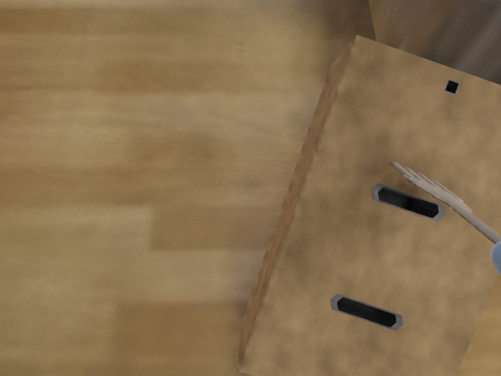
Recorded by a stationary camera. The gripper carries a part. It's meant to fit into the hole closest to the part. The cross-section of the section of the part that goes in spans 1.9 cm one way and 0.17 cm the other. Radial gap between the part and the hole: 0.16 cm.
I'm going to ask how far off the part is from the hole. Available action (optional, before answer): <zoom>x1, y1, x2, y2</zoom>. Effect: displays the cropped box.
<zoom>301, 90, 501, 290</zoom>
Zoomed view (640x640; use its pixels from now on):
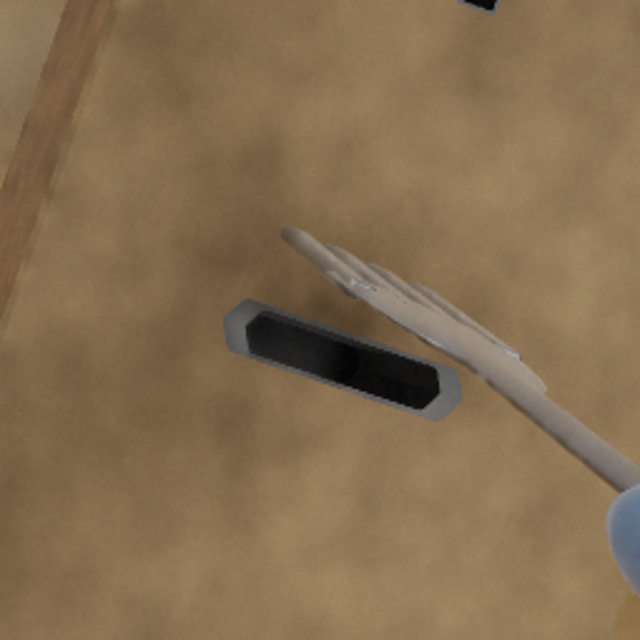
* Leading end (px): (355, 263)
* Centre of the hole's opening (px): (342, 360)
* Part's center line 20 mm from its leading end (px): (434, 327)
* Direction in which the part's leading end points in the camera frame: [0.06, -0.32, 0.95]
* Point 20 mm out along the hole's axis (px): (434, 387)
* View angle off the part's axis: 25°
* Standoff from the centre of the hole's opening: 3 mm
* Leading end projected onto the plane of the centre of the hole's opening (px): (343, 261)
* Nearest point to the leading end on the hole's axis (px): (354, 363)
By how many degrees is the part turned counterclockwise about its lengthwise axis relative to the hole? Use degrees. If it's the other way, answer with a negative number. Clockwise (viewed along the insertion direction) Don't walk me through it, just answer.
-5
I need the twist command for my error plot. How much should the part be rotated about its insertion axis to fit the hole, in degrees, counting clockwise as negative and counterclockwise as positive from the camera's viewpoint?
5°
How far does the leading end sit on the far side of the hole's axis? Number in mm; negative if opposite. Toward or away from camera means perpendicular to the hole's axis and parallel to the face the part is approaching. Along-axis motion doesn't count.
-2
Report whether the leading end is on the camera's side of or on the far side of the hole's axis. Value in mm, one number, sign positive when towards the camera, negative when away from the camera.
2
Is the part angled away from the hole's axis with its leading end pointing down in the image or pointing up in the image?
Up
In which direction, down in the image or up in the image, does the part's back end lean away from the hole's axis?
Down
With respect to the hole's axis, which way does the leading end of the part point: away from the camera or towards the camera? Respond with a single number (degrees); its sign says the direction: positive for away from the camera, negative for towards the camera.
0
